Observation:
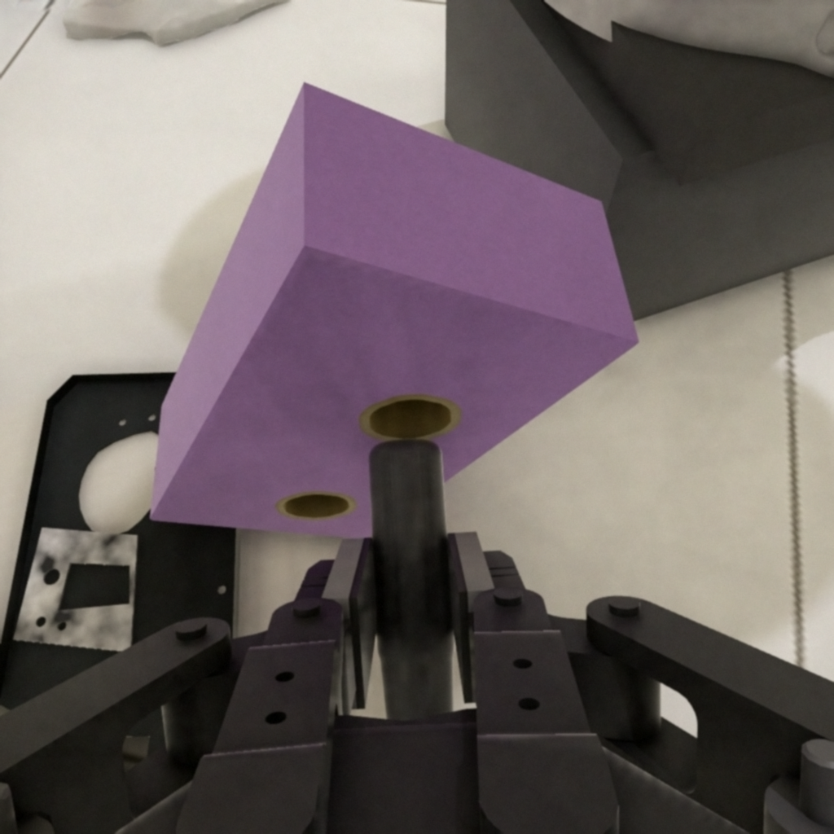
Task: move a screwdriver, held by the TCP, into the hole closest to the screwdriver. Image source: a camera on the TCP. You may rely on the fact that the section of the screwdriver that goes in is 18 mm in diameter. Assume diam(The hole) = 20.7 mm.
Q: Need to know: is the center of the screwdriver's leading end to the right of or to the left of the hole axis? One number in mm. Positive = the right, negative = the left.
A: -2
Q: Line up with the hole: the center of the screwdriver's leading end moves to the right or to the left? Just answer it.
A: right
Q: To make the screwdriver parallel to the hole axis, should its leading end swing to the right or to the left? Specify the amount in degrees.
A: left, 1 deg
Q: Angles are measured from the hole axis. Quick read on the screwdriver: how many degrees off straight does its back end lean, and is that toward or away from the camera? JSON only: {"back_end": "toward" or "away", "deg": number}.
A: {"back_end": "away", "deg": 19}
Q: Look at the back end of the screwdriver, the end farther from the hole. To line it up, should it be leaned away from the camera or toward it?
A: Toward it
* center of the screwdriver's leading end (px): (404, 441)
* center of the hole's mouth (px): (410, 420)
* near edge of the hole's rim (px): (409, 399)
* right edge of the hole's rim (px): (452, 416)
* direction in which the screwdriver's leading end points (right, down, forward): [-0.06, -0.99, 0.15]
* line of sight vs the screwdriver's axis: 83 deg
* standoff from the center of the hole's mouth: 6 mm
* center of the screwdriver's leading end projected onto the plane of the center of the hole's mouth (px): (402, 420)
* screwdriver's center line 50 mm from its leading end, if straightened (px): (420, 657)
